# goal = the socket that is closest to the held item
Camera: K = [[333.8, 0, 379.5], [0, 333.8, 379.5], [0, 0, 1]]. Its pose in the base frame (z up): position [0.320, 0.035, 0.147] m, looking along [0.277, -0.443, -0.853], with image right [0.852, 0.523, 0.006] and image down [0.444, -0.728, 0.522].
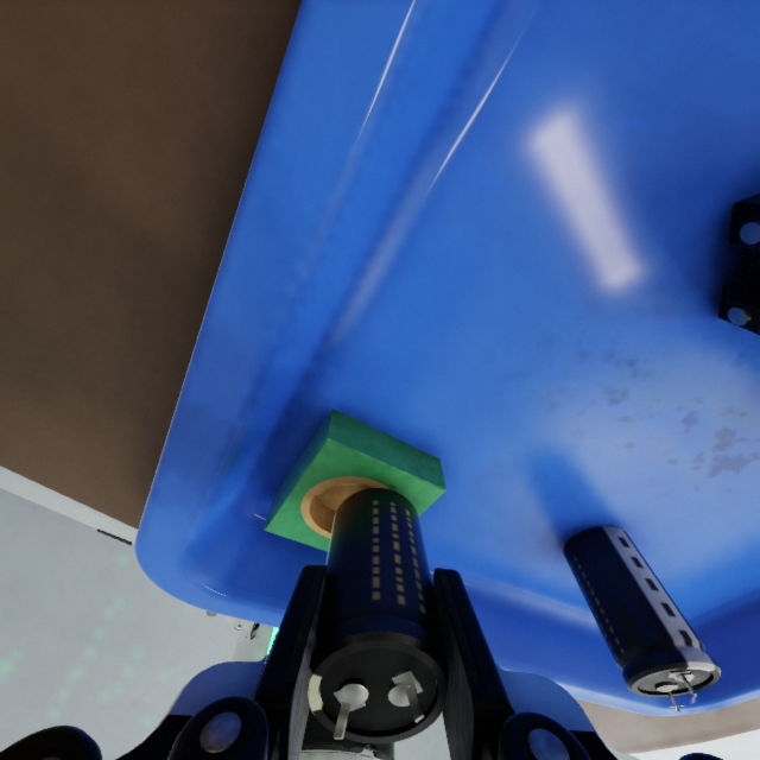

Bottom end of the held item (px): (376, 524)
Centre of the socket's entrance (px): (351, 512)
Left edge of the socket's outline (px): (309, 510)
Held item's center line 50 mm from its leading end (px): (378, 683)
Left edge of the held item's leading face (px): (333, 523)
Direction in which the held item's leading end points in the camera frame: [-0.02, -0.24, 0.97]
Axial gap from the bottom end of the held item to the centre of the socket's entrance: 6.7 mm
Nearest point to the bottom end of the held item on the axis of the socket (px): (350, 528)
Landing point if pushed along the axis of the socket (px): (376, 508)
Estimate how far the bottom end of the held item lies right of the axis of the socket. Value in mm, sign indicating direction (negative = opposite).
9.2
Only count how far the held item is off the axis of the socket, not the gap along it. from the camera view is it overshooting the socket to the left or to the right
to the right
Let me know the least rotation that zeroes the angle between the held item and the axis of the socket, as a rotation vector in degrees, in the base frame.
[15, 8, 0]
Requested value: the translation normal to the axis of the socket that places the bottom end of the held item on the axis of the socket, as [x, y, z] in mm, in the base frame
[-6.9, -6.6, 0.0]
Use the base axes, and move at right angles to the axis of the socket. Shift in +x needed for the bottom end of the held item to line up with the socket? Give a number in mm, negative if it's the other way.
-6.9
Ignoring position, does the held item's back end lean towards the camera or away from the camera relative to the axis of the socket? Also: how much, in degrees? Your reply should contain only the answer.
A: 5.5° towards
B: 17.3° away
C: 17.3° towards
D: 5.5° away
C
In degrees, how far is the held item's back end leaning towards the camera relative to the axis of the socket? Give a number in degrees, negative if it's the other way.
17.3
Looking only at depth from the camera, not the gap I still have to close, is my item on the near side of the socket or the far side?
It's on the near side.
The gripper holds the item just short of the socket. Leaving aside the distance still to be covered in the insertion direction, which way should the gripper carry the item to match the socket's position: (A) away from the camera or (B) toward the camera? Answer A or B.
A
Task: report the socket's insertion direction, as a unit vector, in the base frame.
[0.00, 0.00, -1.00]
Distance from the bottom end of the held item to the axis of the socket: 9.5 mm
